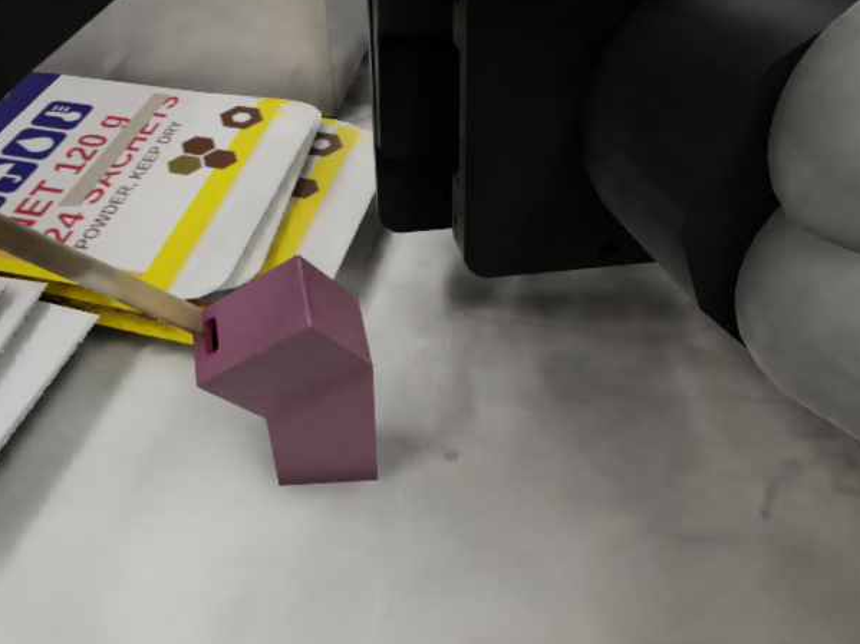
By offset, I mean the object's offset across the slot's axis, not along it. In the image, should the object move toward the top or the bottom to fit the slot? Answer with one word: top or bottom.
bottom
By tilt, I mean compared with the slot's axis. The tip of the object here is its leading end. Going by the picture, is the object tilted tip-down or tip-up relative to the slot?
tip-up
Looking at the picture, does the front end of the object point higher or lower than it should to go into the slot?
higher
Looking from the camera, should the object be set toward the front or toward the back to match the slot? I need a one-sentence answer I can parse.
It should be set toward the front.
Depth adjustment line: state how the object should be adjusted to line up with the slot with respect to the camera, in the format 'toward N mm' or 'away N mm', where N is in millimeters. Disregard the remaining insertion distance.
toward 4 mm
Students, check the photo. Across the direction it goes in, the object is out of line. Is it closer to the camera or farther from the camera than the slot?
Farther
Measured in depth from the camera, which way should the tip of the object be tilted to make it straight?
Away from the camera
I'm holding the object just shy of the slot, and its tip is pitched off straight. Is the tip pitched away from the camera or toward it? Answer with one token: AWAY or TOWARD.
TOWARD
